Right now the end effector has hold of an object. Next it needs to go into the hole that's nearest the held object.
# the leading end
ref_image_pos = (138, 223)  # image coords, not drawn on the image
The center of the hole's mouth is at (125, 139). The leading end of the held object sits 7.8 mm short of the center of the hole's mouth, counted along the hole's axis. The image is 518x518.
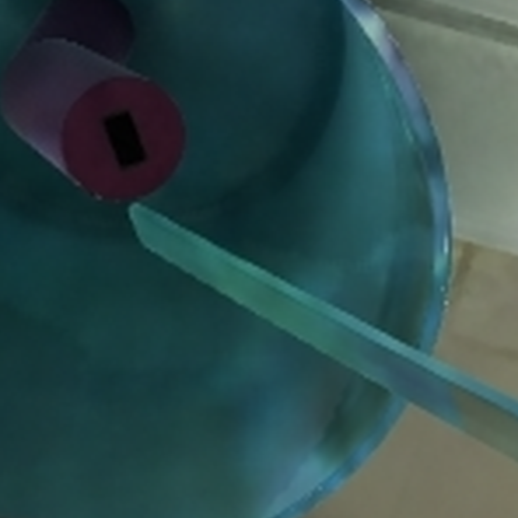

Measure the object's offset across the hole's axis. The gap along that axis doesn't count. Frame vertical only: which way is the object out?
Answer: Toward the bottom
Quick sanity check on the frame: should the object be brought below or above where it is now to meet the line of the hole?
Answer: Above
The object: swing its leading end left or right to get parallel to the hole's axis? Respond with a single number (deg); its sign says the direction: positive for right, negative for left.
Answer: +6.0
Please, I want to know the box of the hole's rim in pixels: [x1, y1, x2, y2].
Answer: [103, 110, 146, 169]
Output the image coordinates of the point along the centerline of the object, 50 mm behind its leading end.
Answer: (370, 341)
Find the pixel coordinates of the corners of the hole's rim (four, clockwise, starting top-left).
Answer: (103, 120), (128, 110), (146, 158), (121, 169)
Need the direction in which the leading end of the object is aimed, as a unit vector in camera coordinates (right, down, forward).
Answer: [-0.53, -0.11, 0.84]
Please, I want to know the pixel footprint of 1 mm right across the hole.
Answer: 9.0
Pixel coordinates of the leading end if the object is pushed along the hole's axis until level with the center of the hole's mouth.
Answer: (120, 208)
